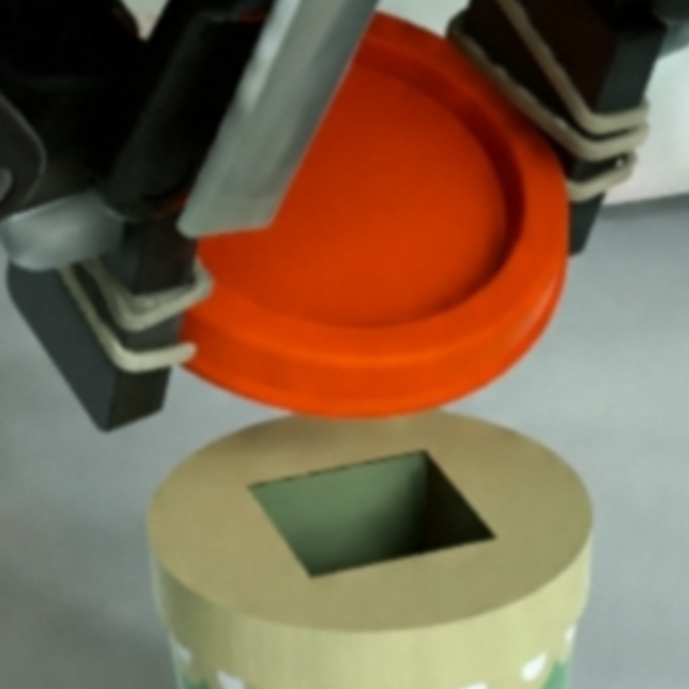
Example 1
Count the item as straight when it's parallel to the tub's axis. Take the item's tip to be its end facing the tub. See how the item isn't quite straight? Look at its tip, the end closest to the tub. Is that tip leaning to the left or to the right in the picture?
Left

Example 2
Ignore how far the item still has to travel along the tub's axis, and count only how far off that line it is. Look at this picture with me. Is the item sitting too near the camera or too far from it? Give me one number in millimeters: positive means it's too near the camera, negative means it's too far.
-14.1 mm

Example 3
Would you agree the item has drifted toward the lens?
No

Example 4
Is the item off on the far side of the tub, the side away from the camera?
Yes

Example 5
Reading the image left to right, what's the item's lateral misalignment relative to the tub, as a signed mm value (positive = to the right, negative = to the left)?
-4.1 mm

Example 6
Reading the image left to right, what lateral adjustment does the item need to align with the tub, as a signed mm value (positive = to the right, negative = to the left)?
+4.1 mm

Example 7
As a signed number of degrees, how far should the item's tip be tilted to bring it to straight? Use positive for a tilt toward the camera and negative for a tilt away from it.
+24°

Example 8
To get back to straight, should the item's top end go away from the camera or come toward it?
Away

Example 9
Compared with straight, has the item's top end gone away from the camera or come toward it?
Toward
